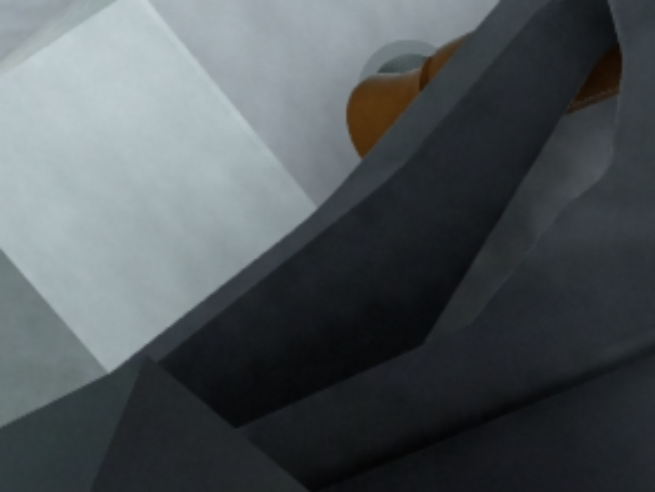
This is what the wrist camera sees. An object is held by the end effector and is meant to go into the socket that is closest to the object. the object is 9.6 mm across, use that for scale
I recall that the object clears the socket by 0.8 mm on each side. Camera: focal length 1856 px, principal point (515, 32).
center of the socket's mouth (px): (419, 111)
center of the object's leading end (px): (382, 130)
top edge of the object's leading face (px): (361, 79)
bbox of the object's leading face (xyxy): [342, 78, 421, 182]
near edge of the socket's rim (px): (374, 131)
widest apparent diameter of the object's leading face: 109 px
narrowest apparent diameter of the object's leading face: 72 px
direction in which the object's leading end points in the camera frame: [-0.73, 0.32, 0.60]
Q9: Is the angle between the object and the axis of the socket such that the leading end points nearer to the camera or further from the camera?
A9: nearer
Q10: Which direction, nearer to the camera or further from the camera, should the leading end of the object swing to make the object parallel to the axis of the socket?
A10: further
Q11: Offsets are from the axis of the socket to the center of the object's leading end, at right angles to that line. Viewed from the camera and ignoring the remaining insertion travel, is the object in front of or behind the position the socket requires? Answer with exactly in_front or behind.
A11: in_front
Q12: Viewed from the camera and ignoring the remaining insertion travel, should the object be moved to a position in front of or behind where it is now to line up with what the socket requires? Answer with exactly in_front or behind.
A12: behind
